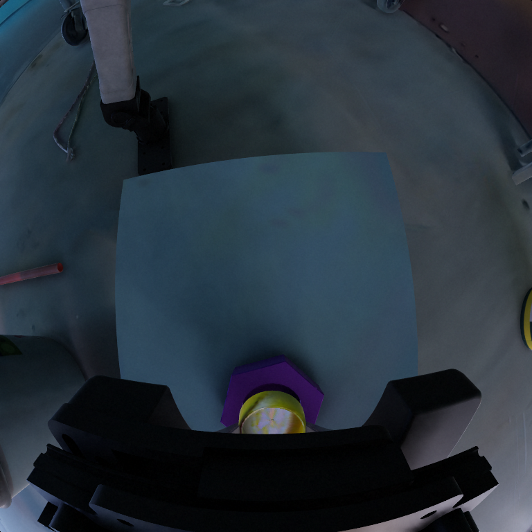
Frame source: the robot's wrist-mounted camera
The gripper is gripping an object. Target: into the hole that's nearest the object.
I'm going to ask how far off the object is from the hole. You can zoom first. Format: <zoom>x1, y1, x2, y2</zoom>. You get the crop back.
<zoom>210, 340, 320, 450</zoom>
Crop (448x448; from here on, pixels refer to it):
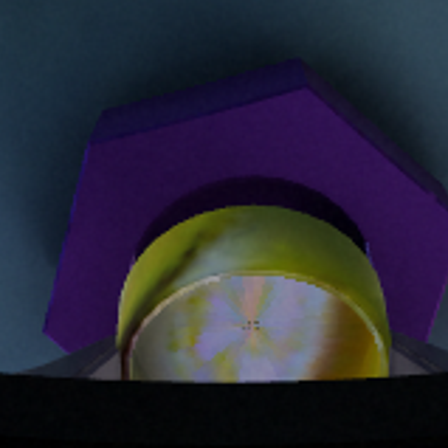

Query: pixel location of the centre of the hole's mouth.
(252, 286)

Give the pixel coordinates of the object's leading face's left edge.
(119, 320)

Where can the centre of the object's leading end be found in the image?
(251, 317)

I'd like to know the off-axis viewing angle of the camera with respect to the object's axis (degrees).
30 degrees

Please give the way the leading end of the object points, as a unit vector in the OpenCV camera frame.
[-0.01, 0.06, 1.00]

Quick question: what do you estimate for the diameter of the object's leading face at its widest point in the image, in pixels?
263 px

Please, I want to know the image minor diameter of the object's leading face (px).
215 px

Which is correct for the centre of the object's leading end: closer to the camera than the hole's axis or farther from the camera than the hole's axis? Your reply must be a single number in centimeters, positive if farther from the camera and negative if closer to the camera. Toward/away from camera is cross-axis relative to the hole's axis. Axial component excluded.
-0.32

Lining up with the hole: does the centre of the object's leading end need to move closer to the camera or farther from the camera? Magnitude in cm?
Farther, 0.32 cm

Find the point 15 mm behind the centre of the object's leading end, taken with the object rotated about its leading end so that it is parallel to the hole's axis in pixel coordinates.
(253, 362)

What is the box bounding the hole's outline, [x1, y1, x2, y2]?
[129, 176, 373, 388]

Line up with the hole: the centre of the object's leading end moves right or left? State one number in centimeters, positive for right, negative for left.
+0.03

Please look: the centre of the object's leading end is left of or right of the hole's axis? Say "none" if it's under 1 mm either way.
none

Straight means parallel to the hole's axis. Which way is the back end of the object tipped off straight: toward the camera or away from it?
The back end is tipped away from the camera.

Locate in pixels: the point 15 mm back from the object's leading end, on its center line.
(254, 369)

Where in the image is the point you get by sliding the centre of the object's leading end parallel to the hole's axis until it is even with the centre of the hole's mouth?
(249, 270)

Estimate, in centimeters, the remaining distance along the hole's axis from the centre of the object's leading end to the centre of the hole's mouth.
1.85 cm
